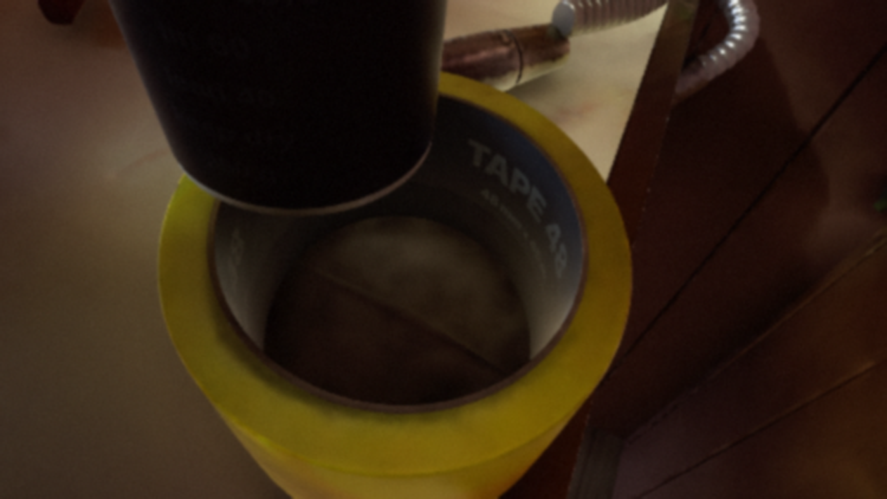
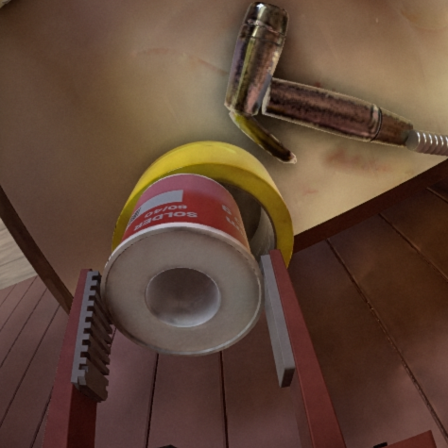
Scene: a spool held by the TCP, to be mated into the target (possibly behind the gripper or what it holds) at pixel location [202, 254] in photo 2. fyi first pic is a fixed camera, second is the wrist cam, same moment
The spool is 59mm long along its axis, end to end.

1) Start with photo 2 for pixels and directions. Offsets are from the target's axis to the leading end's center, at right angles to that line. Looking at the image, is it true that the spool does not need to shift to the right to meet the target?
No
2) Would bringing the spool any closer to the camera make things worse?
Yes
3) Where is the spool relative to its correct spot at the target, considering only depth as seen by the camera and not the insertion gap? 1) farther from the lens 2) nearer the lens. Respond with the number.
2
